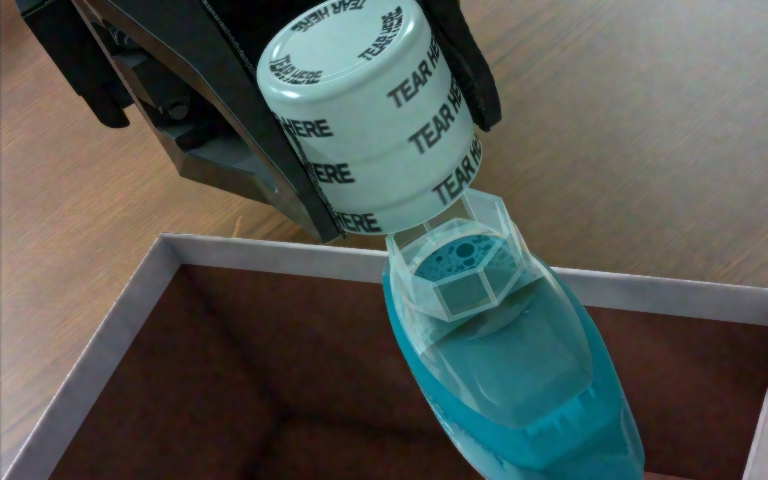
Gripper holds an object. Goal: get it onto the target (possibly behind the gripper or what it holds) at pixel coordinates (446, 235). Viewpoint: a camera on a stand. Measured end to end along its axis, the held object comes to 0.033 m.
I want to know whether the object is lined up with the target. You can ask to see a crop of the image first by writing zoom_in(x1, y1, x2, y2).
zoom_in(170, 0, 600, 430)
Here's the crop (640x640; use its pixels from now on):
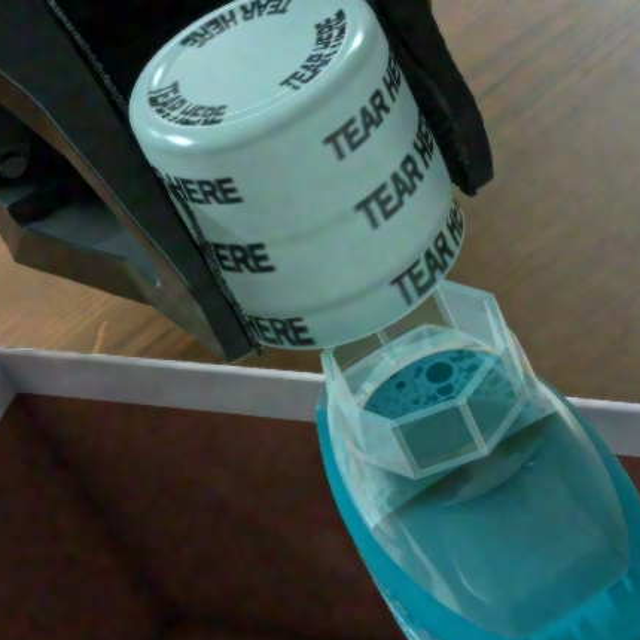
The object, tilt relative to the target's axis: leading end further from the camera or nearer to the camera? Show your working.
Leading end at [347, 266]
30 mm back along its center line: [255, 75]
If it were straight, that would be at [260, 88]
The difference has a component of 15.3 px further from the camera
At about 5.05 px/mm, that's 15.3 / 5.05 = 3.0 mm
Its upper end leans asin(3.0 / 30) = 6° that way, so its leading end points nearer to the camera
So: Nearer
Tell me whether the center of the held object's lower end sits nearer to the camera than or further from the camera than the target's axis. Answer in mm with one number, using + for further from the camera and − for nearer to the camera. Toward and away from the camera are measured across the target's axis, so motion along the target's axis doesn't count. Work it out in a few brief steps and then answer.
Leading end at [347, 266], target at [411, 349]
Gap along the axis ≈ 21.1 mm
Pushed straight on, it lands at [400, 375]
Its miss has a component of 18.5 px nearer to the camera
Scale that way ≈ 5.26 px/mm
Offset = 18.5 / 5.26 = 3.5 mm
So: -3.5
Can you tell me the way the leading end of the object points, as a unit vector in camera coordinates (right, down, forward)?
[0.36, 0.71, 0.60]
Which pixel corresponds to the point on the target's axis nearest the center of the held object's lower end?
[359, 240]
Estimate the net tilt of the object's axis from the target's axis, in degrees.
6
